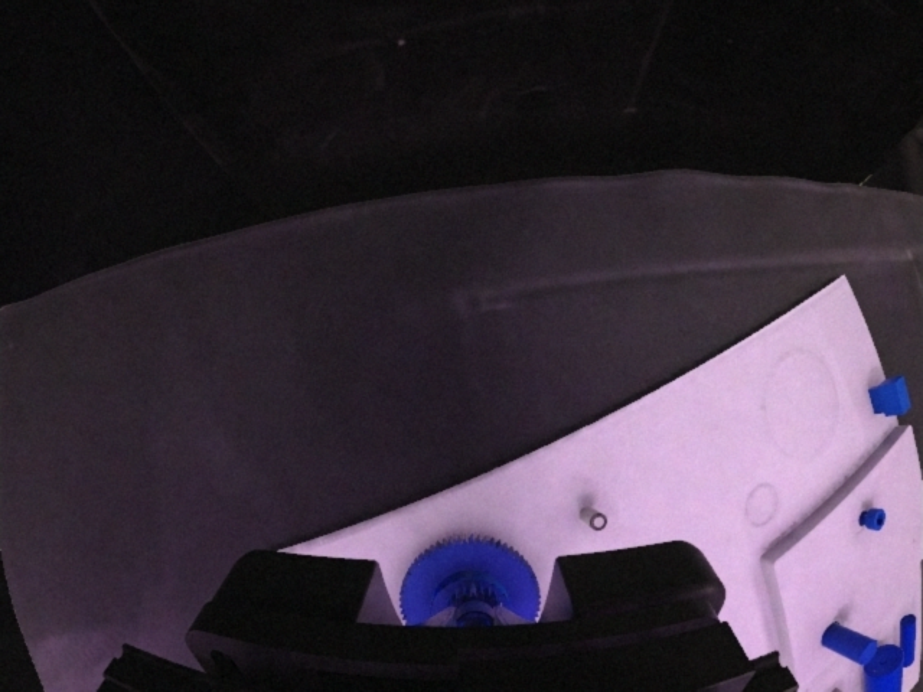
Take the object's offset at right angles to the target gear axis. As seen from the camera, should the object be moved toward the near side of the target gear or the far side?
far
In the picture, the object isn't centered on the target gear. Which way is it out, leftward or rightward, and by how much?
Rightward, 1.7 mm
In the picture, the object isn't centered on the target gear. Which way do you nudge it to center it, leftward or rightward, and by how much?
Leftward, 1.7 mm
